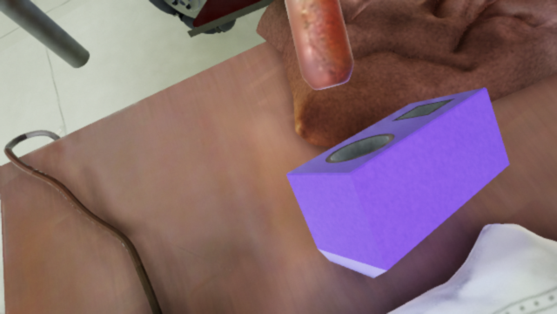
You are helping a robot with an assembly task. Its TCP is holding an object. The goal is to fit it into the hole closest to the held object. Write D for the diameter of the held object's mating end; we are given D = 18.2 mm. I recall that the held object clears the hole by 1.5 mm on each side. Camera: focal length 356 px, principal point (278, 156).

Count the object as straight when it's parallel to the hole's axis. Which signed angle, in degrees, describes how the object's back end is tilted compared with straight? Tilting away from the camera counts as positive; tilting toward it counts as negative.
+5°

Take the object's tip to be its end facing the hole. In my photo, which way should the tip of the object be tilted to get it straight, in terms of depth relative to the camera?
Away from the camera

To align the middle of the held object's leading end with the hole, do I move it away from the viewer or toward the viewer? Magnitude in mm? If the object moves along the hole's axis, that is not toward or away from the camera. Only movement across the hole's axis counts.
Toward, 1 mm

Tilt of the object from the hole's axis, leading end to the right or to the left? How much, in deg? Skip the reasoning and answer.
Left, 8°

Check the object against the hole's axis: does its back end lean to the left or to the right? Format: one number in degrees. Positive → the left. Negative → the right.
-8

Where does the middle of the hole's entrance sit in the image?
(359, 147)

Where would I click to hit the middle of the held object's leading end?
(331, 86)

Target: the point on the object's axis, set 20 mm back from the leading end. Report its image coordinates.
(318, 28)

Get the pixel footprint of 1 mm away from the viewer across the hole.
0.6

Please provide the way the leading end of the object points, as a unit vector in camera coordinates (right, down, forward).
[0.24, 0.96, 0.10]

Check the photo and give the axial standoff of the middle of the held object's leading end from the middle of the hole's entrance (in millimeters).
23 mm

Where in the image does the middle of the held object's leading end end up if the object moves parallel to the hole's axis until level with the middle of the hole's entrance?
(355, 148)

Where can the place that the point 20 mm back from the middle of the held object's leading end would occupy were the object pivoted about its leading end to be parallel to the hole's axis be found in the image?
(310, 30)

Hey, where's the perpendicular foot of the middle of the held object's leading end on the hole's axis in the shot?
(335, 85)
